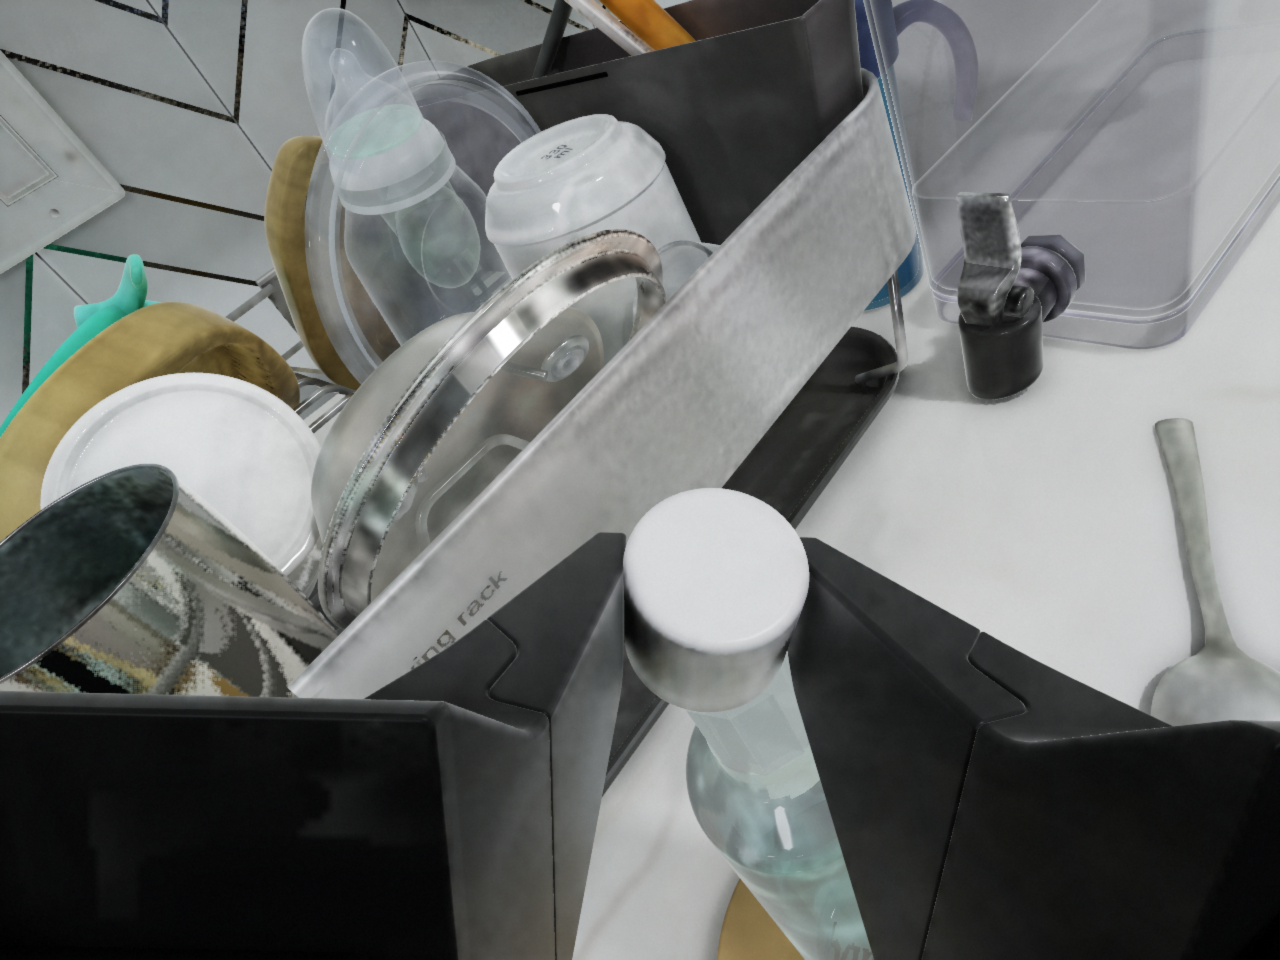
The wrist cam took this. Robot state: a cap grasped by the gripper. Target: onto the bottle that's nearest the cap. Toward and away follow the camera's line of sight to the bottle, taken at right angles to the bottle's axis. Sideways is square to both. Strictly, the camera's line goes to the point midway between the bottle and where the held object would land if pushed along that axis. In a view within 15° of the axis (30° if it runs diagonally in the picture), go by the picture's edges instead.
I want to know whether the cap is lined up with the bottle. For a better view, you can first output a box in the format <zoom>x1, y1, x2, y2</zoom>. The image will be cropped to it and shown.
<zoom>520, 450, 860, 790</zoom>
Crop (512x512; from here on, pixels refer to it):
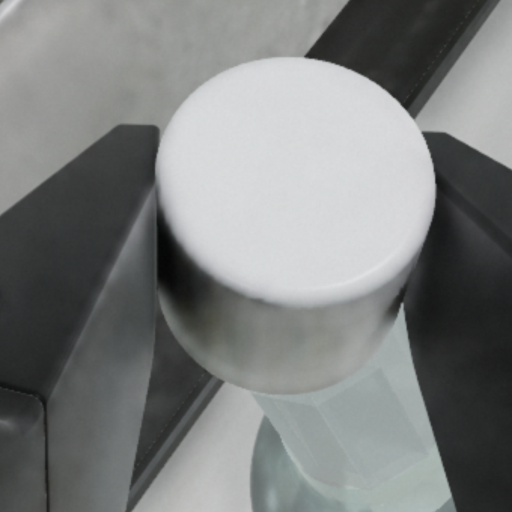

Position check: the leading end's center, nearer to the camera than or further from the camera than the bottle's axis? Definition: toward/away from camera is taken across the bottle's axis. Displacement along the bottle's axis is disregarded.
further

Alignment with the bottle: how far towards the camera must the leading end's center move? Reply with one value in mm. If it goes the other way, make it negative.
0.7

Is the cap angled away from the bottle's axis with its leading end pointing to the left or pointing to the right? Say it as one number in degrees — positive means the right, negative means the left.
-15.4

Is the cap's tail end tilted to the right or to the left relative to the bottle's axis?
right

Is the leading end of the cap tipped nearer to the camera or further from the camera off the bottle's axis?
further

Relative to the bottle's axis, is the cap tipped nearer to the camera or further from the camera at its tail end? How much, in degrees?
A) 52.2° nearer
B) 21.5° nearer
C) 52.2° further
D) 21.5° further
B
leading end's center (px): (278, 275)
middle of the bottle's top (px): (311, 322)
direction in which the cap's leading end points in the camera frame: [0.00, 0.57, 0.82]
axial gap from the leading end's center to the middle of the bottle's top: 7.7 mm
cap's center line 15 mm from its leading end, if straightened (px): (219, 178)
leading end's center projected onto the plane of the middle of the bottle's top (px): (304, 320)
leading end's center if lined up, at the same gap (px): (285, 278)
